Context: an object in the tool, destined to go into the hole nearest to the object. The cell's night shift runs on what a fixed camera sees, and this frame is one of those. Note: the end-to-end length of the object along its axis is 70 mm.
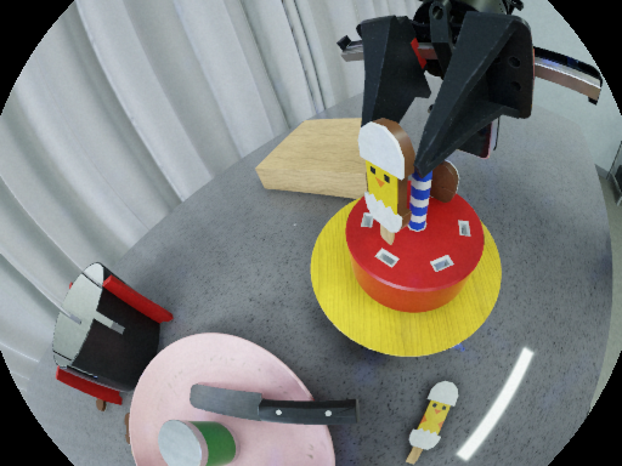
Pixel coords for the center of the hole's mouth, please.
[387, 257]
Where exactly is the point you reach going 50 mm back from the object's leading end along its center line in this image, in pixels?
[386, 165]
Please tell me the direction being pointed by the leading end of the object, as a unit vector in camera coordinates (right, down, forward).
[0.24, 0.66, 0.71]
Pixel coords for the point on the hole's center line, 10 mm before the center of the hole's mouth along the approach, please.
[387, 248]
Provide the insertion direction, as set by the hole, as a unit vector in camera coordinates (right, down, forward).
[0.25, 0.64, 0.72]
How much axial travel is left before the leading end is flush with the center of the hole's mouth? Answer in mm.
18 mm
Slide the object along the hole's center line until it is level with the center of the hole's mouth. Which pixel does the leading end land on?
[386, 258]
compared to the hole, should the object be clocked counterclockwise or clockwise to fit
counterclockwise
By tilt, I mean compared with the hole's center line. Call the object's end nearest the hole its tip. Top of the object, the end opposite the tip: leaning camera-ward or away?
Away
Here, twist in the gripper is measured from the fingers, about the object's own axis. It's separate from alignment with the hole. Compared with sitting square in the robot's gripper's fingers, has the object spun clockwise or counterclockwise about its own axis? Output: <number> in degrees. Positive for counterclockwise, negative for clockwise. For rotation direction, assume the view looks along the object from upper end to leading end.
-10
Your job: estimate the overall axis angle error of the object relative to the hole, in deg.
2°
